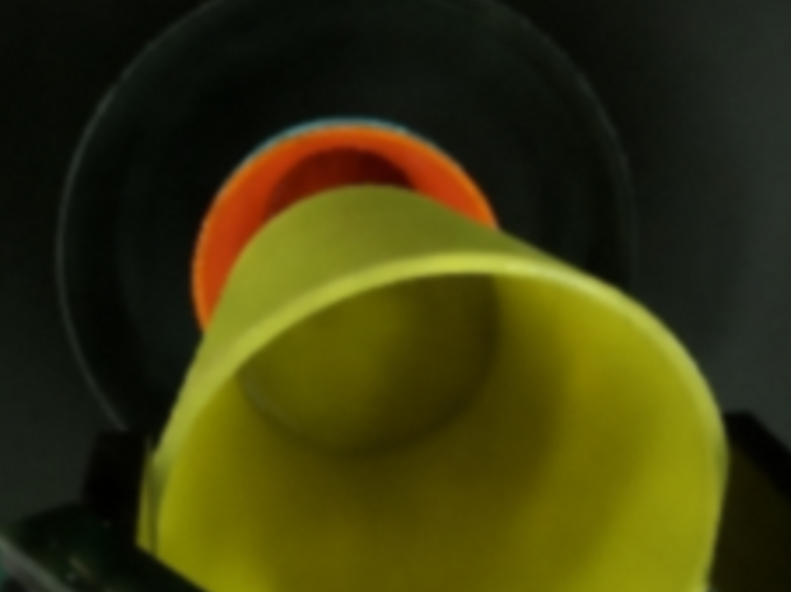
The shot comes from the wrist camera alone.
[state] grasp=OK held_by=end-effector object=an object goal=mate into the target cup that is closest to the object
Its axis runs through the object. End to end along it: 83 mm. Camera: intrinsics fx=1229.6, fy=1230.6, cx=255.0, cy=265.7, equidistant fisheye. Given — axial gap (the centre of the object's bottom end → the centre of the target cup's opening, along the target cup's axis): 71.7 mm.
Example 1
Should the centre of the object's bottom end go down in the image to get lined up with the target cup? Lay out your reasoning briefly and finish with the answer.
Leading end at (363, 324), target cup at (350, 283)
Gap along the axis ≈ 71.7 mm
Pushed straight in, it lands at (353, 252)
Its miss has a component of 30.4 px up in the image
Scale that way ≈ 3.98 px/mm
Offset = 30.4 / 3.98 = 7.6 mm
Final answer: yes
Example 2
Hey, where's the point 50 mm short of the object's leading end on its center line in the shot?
(405, 437)
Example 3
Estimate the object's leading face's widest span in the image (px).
288 px
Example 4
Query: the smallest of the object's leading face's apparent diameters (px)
267 px
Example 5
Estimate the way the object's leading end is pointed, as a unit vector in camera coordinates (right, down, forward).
[-0.05, -0.30, 0.95]
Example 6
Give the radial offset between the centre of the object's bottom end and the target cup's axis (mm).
7.7 mm
